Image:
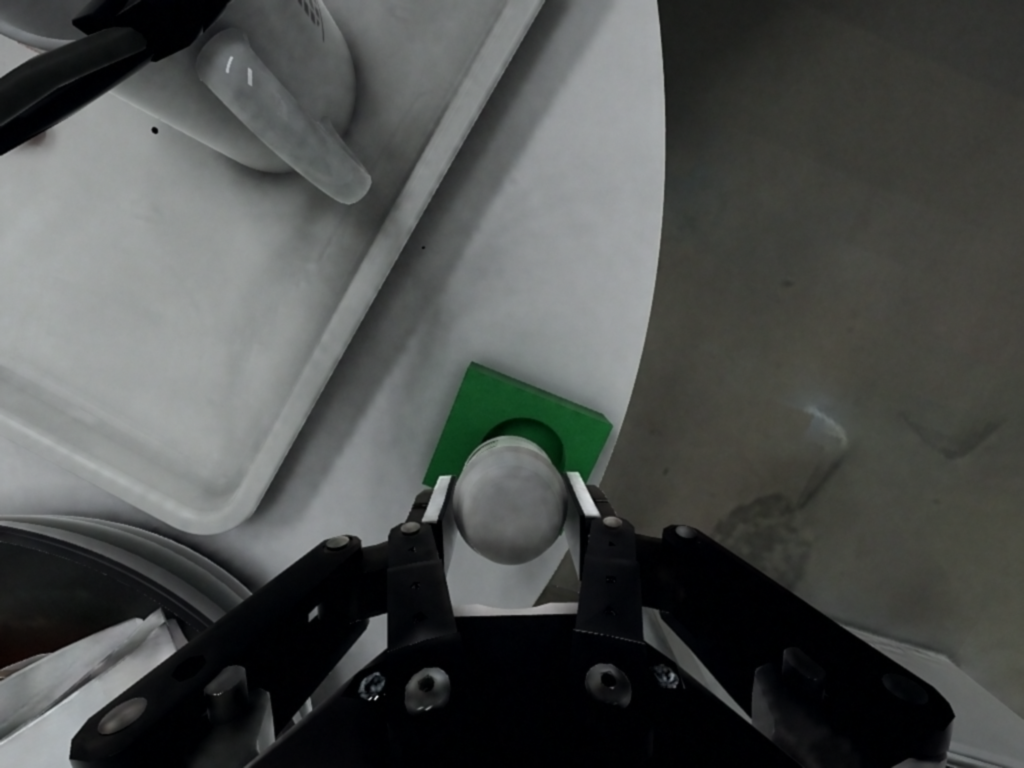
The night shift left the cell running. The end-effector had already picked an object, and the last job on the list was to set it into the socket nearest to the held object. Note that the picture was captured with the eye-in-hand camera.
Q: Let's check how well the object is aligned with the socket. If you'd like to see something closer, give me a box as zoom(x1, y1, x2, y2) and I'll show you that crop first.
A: zoom(370, 390, 690, 710)
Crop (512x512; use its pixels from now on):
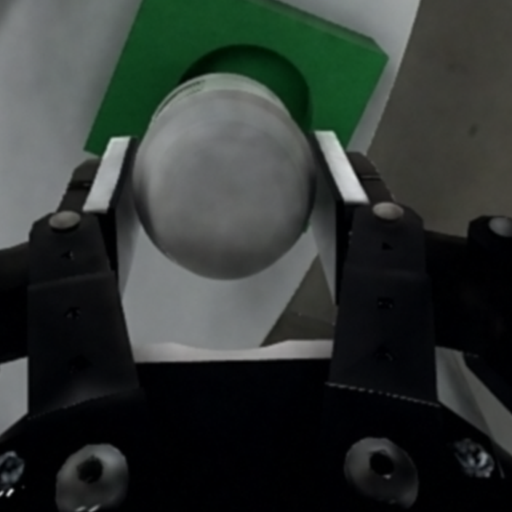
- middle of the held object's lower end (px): [222, 149]
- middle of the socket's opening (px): [242, 112]
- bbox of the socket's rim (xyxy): [171, 44, 312, 177]
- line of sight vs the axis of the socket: 21.8 degrees
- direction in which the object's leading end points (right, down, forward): [-0.02, 0.11, 0.99]
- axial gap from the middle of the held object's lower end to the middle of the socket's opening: 24.1 mm
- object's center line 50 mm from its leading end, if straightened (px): [223, 250]
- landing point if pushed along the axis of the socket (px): [221, 117]

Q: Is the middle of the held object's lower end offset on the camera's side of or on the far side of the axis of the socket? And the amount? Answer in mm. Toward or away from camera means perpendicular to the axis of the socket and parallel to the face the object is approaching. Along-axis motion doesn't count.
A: far side, 1.4 mm

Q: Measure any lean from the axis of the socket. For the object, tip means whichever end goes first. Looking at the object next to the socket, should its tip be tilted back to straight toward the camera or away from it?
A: Its tip should be tilted back toward the camera.
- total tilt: 17.2 degrees
